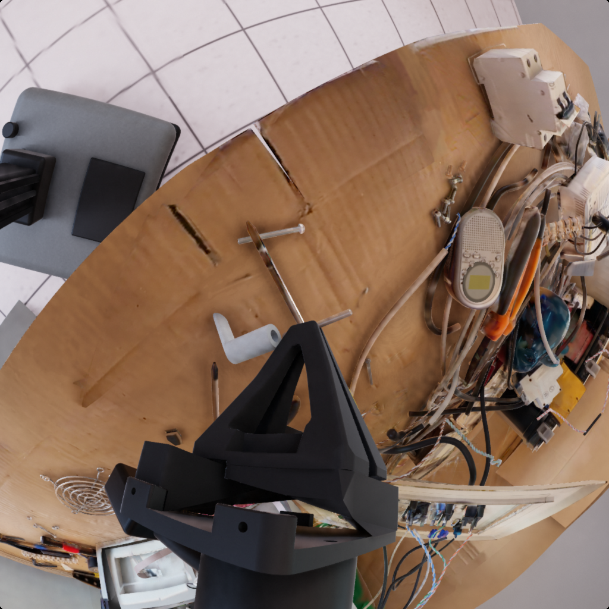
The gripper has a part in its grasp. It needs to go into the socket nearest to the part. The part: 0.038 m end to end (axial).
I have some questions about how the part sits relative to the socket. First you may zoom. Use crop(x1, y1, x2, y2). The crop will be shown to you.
crop(260, 280, 360, 380)
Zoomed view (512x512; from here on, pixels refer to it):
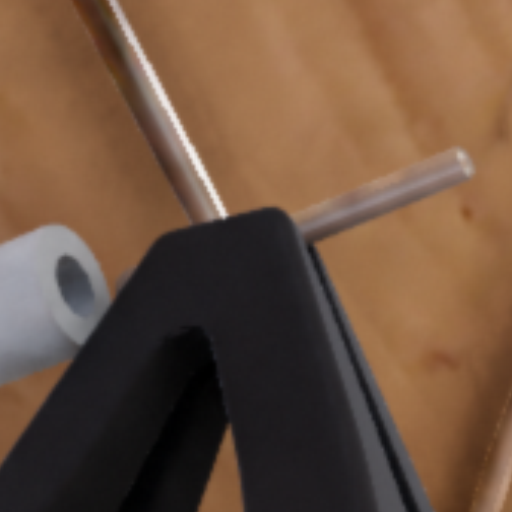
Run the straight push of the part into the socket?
Not yet. Swing the part's back end 4 degrees toward the viewer, pivoting on its leading end. Move the part 3.1 mm toward the top of the picture and 7.7 mm toward the viewer. Then guide it straight in.
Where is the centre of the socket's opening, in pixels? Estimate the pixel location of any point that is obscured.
[75, 286]
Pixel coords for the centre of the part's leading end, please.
[122, 301]
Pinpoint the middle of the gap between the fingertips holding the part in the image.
[237, 236]
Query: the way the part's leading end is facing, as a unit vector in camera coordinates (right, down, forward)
[-0.87, 0.39, 0.30]
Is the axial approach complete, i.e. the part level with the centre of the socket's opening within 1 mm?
yes
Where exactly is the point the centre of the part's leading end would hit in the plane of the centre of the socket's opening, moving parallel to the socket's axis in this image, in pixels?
[120, 302]
